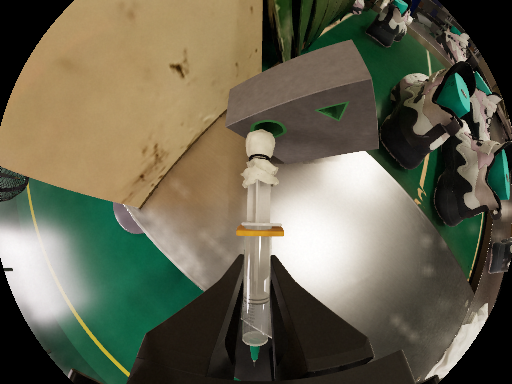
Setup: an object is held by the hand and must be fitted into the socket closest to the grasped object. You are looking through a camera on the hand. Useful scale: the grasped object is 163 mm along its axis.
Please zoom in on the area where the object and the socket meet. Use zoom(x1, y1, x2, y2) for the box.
zoom(160, 120, 330, 290)
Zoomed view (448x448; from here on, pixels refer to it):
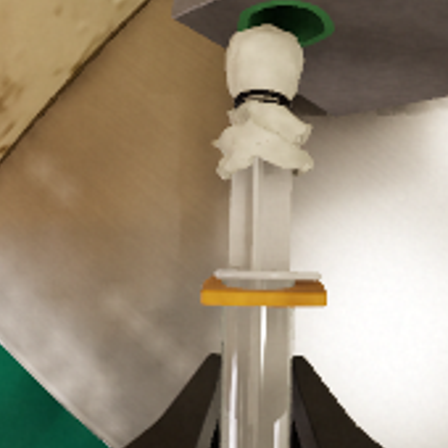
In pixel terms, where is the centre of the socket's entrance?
(285, 26)
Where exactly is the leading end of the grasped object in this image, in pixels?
(265, 34)
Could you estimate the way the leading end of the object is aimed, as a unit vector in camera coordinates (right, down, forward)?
[0.02, -0.98, 0.20]
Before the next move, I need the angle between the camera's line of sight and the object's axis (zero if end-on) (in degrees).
60°
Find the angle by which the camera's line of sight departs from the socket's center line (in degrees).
59°
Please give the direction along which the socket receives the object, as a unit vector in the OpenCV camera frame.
[0.02, -0.98, 0.20]
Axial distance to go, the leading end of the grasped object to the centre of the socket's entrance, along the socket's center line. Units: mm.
3.7 mm
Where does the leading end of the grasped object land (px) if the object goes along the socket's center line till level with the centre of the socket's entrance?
(265, 21)
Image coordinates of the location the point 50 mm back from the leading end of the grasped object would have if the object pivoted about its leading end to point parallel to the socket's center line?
(261, 232)
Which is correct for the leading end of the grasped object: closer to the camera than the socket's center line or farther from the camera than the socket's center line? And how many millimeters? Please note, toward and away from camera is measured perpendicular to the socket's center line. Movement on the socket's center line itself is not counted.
closer, 2.2 mm
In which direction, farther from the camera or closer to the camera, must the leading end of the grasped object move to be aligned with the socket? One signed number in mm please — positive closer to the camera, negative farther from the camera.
-2.2
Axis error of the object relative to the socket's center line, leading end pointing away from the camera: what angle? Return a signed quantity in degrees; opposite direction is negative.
0
